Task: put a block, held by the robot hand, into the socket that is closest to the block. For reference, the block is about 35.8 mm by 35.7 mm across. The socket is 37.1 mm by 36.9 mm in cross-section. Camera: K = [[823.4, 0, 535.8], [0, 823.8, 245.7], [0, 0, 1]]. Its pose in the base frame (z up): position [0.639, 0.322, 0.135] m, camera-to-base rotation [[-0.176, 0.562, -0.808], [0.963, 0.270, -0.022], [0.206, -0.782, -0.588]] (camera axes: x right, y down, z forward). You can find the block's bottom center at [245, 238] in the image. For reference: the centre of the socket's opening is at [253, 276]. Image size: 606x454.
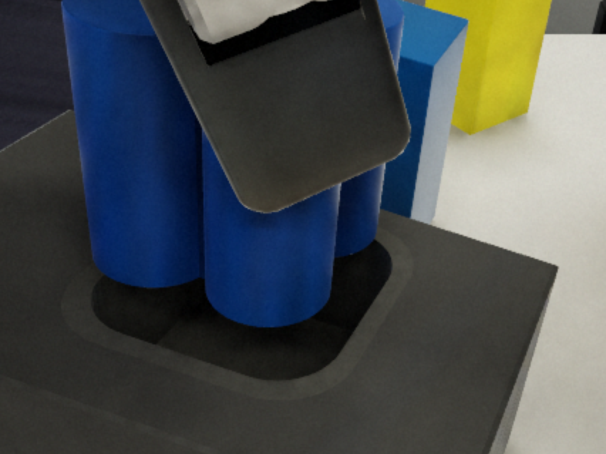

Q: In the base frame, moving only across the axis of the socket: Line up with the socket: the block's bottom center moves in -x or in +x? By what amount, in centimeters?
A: +x, 0.58 cm

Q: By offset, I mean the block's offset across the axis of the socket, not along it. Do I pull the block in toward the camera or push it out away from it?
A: Pull it in toward the camera, 7.0 mm.

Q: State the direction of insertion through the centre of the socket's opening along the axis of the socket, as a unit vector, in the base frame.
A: [0.00, 0.00, -1.00]

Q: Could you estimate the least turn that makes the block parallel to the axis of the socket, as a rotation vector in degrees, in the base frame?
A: [0, 0, 0]

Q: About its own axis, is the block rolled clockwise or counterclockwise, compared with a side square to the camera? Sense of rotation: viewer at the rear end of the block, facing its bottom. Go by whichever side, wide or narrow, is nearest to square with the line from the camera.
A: clockwise

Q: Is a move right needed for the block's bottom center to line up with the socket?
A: yes

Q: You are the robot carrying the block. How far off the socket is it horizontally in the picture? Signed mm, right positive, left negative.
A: -1.2 mm

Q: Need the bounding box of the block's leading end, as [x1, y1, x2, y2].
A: [64, 154, 392, 345]

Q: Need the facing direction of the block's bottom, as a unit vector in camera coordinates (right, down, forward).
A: [-0.21, 0.79, 0.58]

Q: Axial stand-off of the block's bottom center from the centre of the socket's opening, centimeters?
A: 0.21 cm

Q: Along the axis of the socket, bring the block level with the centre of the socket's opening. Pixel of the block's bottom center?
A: [245, 248]

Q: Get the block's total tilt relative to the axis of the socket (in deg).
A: 1°
